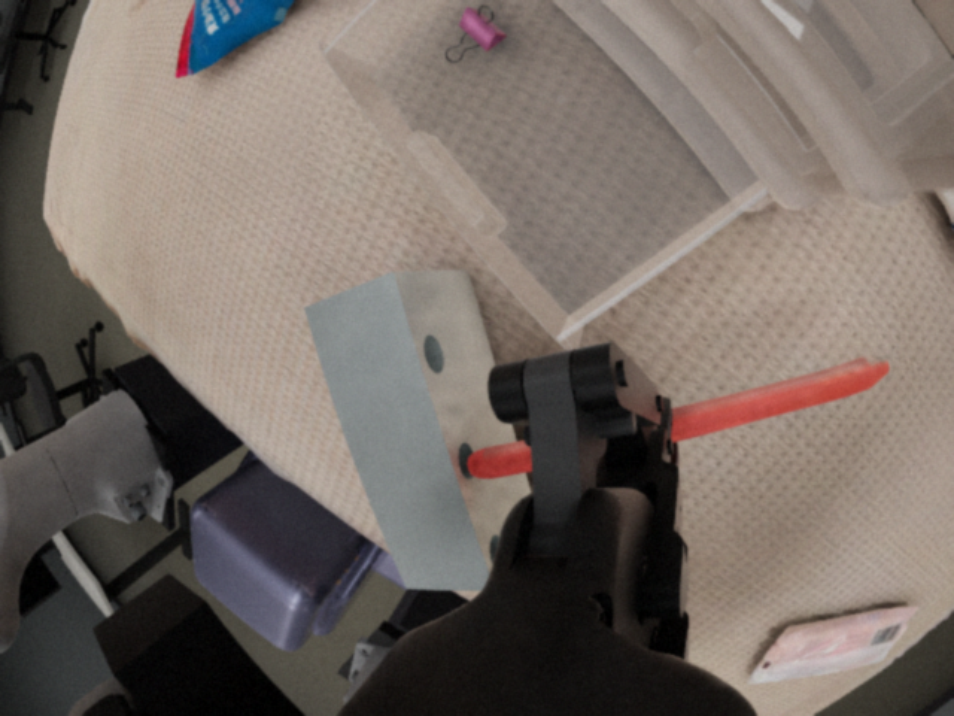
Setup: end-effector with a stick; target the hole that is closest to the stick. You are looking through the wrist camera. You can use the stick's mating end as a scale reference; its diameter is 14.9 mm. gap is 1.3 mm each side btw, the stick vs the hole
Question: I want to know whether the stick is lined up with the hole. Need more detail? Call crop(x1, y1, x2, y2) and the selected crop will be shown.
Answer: crop(420, 420, 570, 570)
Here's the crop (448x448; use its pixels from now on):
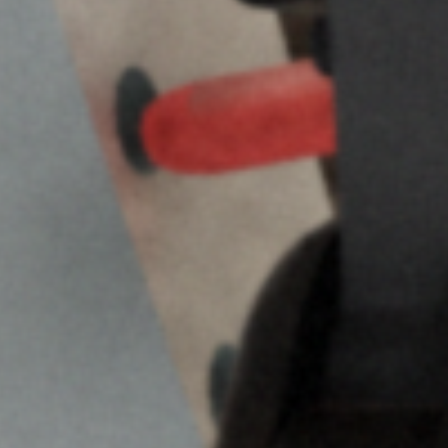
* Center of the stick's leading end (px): (153, 135)
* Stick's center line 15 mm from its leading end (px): (244, 121)
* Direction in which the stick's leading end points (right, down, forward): [-0.91, 0.23, 0.35]
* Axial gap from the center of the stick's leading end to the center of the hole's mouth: 1 mm
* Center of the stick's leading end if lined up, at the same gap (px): (147, 120)
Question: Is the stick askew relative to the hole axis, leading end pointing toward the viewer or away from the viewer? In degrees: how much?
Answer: 1° toward
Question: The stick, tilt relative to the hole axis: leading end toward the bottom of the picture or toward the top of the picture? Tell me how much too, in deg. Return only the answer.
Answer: 1° down
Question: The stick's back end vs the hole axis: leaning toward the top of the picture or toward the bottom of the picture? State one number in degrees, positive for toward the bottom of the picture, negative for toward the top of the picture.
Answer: -1
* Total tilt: 1°
